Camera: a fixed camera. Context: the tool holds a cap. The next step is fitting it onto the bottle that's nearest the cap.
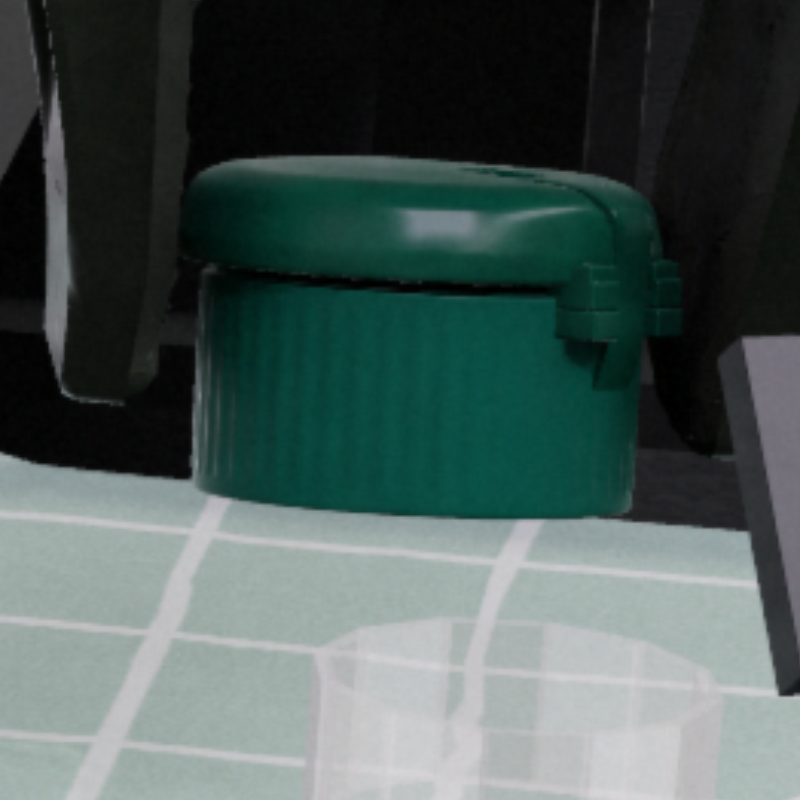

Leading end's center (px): (411, 499)
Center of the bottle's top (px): (516, 675)
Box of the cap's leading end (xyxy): [192, 479, 630, 521]
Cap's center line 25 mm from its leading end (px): (427, 168)
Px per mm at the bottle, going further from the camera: 3.7
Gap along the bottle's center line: 12.8 mm
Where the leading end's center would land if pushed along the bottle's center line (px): (399, 662)

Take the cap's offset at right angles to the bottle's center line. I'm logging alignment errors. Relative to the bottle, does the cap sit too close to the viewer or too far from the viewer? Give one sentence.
It sits too far from the viewer.

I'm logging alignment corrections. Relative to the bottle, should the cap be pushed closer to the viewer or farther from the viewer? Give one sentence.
It should be pushed closer to the viewer.

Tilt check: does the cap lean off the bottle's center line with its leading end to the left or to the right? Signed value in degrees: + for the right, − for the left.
1

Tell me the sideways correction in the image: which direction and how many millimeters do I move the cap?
Right, 8.9 mm

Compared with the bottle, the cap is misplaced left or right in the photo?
Left

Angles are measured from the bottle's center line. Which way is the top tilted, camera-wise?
Away from the camera.

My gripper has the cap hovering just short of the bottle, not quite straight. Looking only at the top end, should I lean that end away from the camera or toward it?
Toward the camera.
